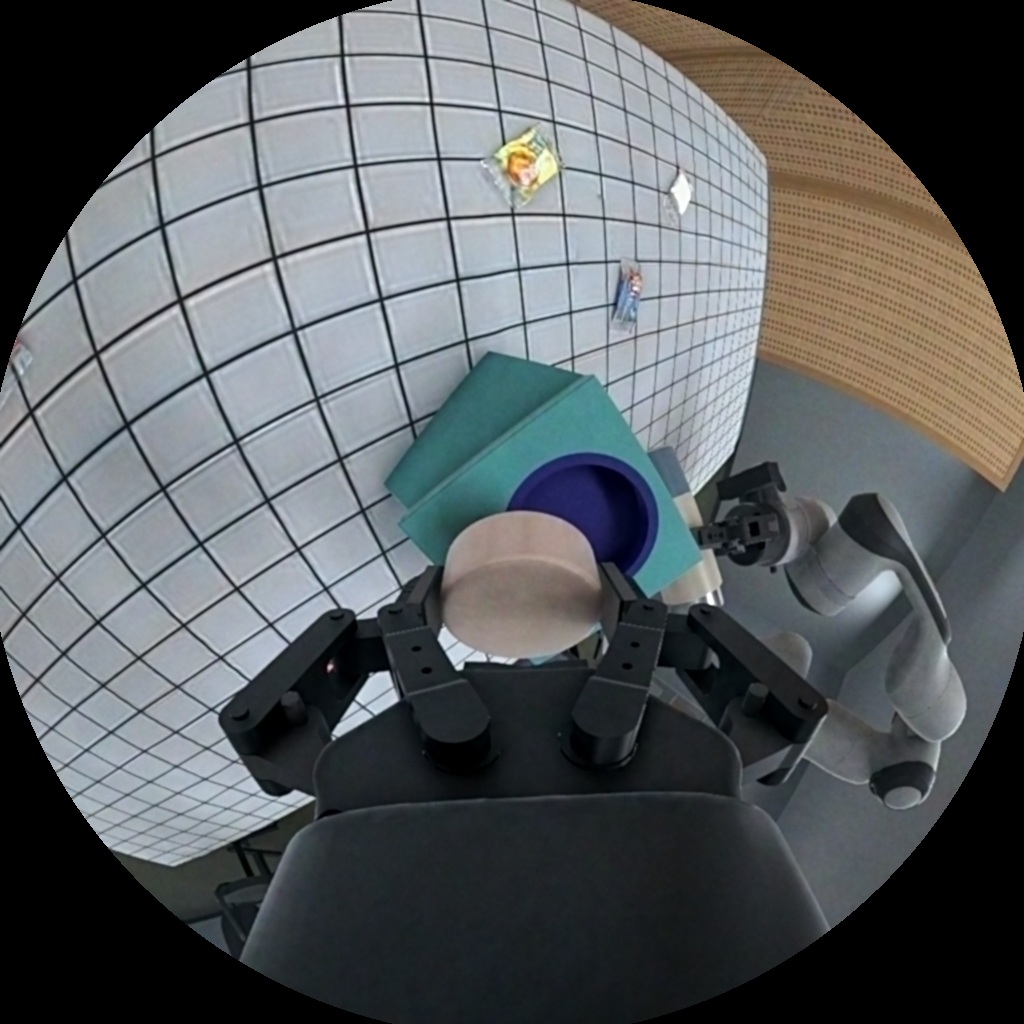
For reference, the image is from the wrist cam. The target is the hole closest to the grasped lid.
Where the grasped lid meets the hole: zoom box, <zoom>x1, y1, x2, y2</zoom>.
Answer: <zoom>300, 320, 720, 740</zoom>
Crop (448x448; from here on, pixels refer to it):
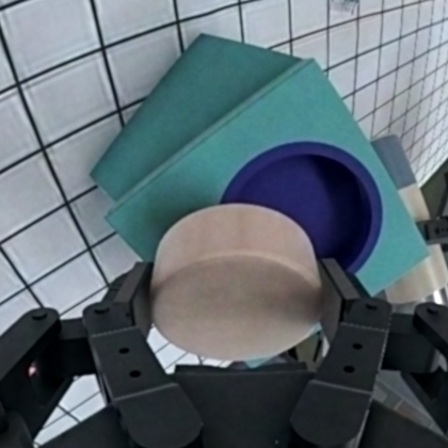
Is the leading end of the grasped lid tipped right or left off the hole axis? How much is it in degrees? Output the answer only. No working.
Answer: right, 4°
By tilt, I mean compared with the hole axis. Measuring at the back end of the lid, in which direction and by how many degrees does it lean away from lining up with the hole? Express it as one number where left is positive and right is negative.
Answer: +4°
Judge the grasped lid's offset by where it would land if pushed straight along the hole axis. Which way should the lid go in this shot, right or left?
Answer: It should go right.
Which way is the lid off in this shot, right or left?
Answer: It's off to the left.
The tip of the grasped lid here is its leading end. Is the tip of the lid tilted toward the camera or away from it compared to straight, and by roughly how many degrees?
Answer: Toward the camera, 15°
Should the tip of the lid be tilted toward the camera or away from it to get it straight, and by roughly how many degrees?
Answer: Away from the camera, 15°
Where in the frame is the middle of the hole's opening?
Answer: [302, 226]
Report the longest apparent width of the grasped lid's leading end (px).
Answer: 157 px
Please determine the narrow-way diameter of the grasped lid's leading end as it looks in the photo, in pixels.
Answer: 111 px
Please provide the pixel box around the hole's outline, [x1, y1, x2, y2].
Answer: [228, 153, 372, 289]
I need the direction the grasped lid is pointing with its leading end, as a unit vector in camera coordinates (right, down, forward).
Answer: [-0.01, -0.59, 0.80]
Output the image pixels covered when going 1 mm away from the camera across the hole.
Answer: 2.0
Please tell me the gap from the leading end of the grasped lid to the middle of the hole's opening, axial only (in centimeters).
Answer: 2.10 cm
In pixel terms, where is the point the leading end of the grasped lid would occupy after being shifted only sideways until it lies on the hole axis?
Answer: [312, 247]
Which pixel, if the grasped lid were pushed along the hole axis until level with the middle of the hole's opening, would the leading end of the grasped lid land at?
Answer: [233, 243]
